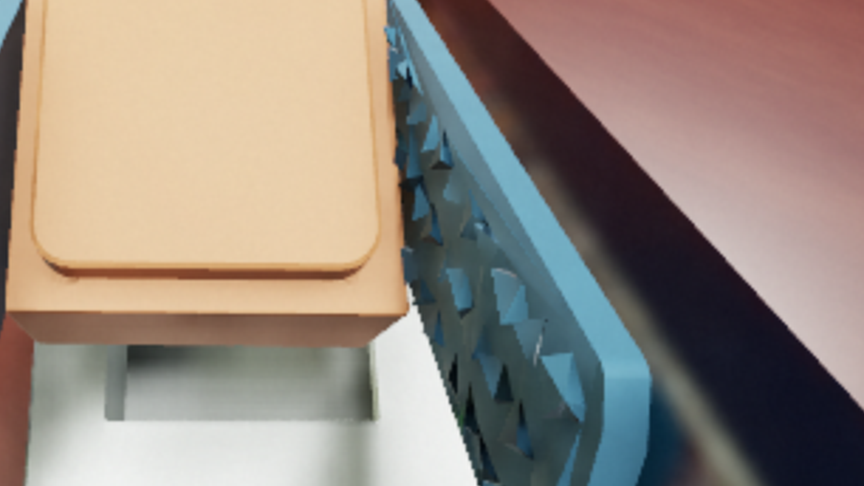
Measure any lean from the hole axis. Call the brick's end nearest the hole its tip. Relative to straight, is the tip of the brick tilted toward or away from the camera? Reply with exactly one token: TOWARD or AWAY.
AWAY
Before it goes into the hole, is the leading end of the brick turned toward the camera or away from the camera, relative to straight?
away
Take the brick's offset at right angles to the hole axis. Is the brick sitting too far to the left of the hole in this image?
Yes
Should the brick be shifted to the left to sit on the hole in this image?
No
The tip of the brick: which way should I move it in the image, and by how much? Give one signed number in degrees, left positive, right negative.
-5.9°
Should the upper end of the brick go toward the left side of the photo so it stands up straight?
Yes
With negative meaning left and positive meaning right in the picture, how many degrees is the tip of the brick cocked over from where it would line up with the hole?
-5.9°
